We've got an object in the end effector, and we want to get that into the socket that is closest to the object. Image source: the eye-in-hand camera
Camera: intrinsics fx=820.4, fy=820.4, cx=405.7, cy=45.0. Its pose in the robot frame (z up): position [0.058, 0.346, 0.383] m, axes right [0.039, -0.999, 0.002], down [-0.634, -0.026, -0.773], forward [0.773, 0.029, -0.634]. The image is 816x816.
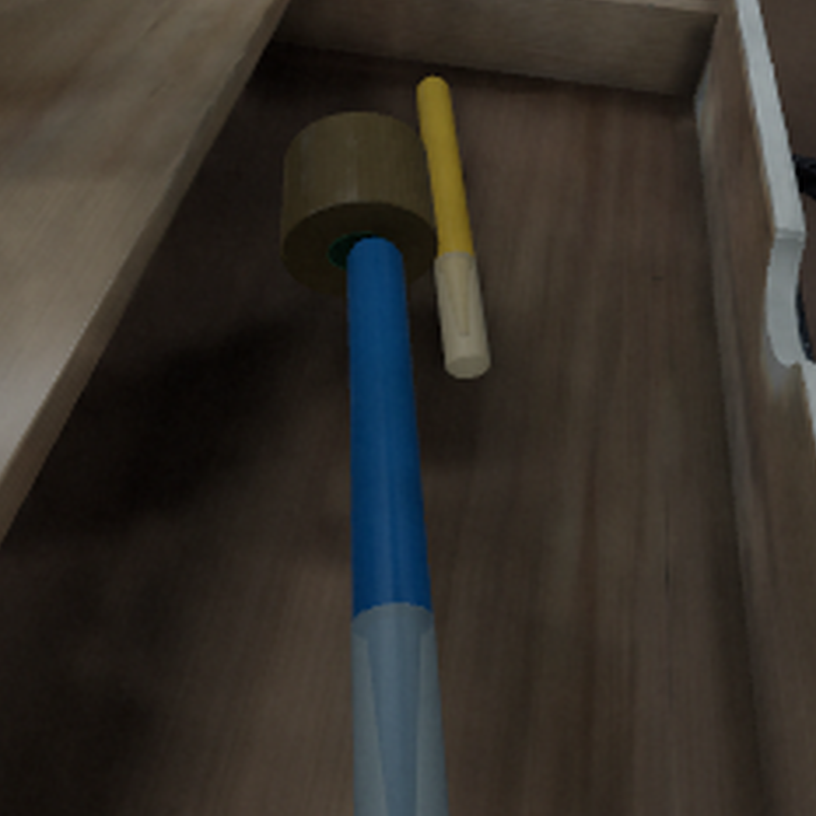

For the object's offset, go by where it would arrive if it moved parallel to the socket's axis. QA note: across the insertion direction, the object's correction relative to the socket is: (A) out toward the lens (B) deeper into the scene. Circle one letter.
B

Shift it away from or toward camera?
Away

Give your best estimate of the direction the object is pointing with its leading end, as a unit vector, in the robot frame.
[0.99, 0.10, -0.14]

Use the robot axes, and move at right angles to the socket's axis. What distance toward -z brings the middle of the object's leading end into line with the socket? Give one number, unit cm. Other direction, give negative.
1.22

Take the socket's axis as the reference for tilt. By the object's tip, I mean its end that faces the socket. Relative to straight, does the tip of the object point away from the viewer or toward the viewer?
away

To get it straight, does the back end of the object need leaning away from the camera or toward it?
Away from the camera

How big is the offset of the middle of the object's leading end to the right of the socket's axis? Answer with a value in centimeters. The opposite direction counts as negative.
0.39

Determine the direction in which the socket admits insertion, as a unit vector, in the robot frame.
[0.99, 0.12, 0.00]

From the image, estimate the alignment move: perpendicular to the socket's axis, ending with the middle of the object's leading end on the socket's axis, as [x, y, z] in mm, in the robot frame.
[-0.5, 3.8, -12.2]
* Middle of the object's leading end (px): (374, 252)
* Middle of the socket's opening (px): (360, 252)
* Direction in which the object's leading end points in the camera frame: [-0.07, -0.52, 0.85]
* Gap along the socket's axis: 0.92 cm
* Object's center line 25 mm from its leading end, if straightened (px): (379, 334)
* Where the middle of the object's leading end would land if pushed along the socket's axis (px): (372, 225)
